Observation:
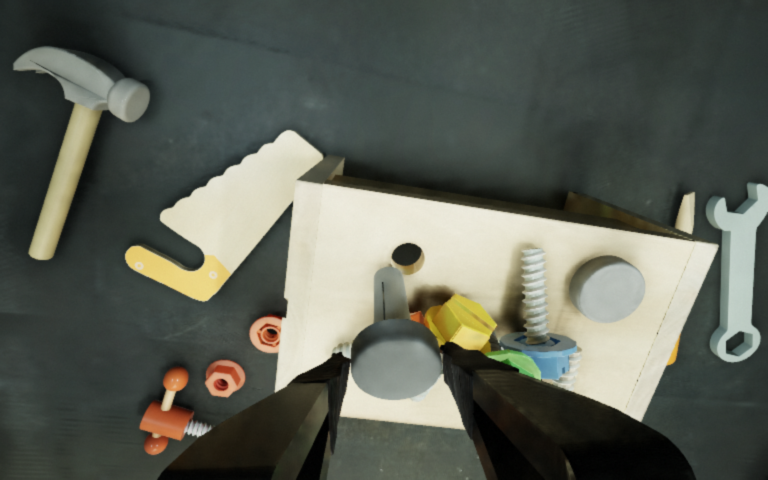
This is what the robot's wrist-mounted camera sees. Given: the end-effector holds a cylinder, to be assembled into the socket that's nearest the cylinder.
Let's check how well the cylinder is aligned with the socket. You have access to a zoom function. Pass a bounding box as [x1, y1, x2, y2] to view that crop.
[300, 230, 450, 380]
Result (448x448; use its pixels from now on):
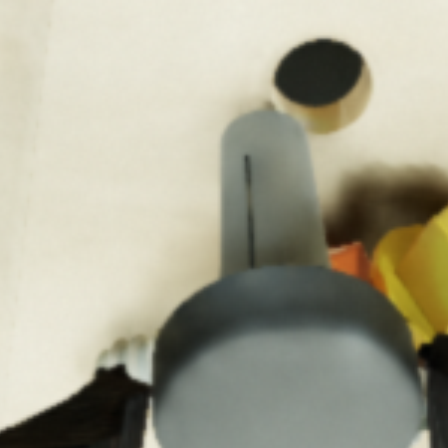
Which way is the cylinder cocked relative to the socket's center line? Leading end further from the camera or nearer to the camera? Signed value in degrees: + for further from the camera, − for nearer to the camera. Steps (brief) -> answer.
If it were straight, the cylinder would be seen about 24° from end-on
It's seen about 37° from end-on
Its back end leans 37 - 24 = 13° further from the camera, so its leading end points nearer to the camera
Answer: -13
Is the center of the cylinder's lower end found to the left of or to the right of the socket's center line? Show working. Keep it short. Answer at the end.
Leading end at x=264, y=144, socket at x=322, y=86
Gap along the axis ≈ 4.8 mm
Pushed straight in, it lands at x=262, y=132
Its miss has a component of 67.3 px to the left
Scale that way ≈ 6.24 px/mm
Offset = 67.3 / 6.24 = 10.8 mm
Answer: Left
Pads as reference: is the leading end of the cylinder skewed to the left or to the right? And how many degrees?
0°
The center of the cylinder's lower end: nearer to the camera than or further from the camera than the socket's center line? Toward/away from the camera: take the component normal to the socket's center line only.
Further
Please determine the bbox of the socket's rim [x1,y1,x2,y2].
[271, 38, 372, 133]
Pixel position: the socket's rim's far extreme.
x=330, y=133
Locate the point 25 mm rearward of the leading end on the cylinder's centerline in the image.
x=273, y=252
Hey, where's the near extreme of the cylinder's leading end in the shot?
x=256, y=108
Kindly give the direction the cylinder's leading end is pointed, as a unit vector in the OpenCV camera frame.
[-0.04, -0.52, 0.86]
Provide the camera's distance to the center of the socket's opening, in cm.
18.9 cm
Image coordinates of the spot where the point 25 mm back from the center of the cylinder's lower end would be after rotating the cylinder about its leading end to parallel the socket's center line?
x=273, y=217
